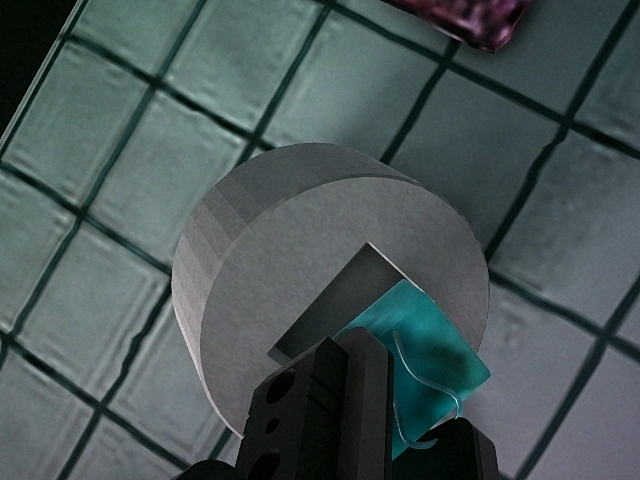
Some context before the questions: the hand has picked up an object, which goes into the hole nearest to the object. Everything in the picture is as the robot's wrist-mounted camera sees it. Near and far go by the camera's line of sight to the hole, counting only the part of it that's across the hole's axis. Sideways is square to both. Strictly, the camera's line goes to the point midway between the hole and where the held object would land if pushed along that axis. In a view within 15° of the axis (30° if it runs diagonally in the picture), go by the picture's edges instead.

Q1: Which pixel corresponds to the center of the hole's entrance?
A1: (353, 327)

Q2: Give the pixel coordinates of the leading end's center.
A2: (376, 354)

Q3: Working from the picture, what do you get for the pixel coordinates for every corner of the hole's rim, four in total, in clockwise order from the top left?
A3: (367, 240), (436, 303), (340, 409), (265, 354)

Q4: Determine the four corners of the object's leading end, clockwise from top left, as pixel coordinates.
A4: (294, 365), (401, 276), (454, 344), (351, 431)

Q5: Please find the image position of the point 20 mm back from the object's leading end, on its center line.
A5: (410, 392)

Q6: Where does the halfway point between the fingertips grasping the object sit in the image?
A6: (385, 435)

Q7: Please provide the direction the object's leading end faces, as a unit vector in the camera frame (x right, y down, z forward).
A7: [-0.23, -0.19, 0.95]

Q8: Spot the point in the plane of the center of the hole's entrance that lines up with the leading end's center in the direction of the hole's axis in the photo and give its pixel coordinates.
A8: (358, 334)

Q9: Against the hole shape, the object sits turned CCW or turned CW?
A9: CW

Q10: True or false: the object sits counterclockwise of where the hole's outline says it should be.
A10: False.

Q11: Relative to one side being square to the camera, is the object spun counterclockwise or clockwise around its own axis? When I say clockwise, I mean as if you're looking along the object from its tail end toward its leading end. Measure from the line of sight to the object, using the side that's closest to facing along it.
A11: Clockwise

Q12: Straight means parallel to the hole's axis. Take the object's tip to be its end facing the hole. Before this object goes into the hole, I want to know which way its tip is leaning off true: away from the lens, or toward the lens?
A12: Away from the lens

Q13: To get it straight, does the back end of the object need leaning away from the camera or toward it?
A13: Away from the camera

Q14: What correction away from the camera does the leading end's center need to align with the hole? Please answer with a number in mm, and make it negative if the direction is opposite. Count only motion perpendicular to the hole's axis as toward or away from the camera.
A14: -2.2

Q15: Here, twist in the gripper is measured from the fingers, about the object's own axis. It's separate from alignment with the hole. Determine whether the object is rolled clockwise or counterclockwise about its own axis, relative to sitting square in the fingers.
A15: Clockwise
